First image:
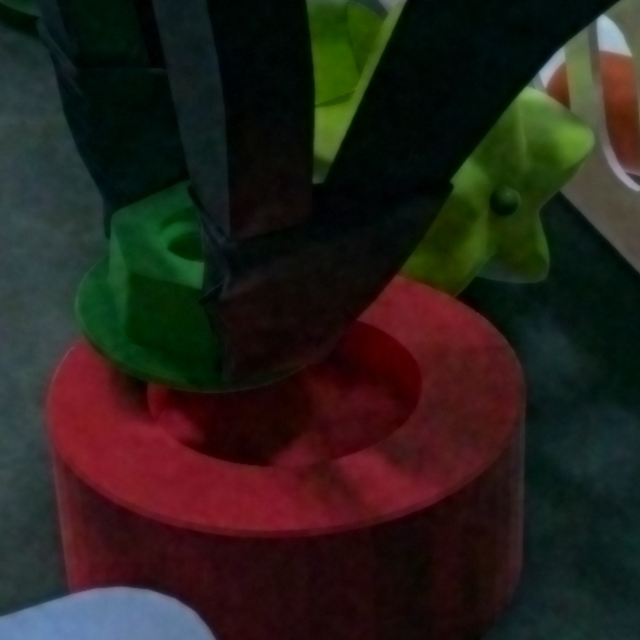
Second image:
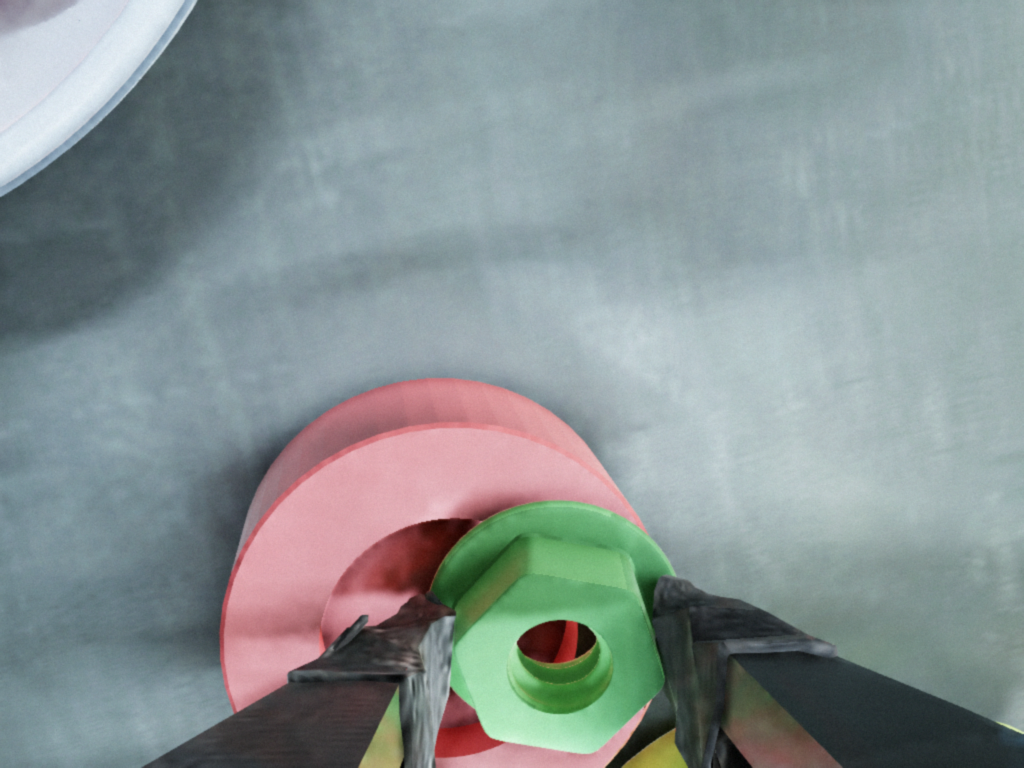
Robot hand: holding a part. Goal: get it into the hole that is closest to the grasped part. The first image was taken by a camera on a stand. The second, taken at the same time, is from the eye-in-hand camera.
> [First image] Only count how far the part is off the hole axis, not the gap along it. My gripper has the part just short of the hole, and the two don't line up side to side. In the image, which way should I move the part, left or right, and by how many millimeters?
Right, 9.9 mm
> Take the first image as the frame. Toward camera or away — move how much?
10.8 mm toward the camera.
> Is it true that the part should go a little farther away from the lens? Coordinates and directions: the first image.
No
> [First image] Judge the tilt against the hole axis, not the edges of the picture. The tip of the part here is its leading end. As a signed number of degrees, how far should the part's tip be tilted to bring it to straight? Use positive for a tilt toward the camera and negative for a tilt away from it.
+4.5°
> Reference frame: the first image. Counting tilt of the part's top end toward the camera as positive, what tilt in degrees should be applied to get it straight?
-4.5°
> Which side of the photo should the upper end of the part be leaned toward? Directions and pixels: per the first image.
The left.
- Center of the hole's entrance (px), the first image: (284, 384)
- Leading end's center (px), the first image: (204, 315)
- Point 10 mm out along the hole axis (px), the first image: (280, 319)
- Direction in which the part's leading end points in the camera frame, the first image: [-0.05, 0.80, 0.59]
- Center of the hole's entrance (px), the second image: (450, 641)
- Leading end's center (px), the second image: (554, 615)
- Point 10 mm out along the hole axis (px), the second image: (456, 675)
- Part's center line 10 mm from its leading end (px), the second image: (558, 654)
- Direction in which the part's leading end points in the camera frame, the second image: [-0.02, -0.30, 0.95]
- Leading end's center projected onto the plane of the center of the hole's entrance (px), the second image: (548, 600)
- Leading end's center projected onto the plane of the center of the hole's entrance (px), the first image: (206, 344)
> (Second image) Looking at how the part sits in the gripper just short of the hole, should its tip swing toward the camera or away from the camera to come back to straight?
Its tip should swing 2.5° away from the camera.
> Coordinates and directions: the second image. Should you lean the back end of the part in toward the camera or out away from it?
toward
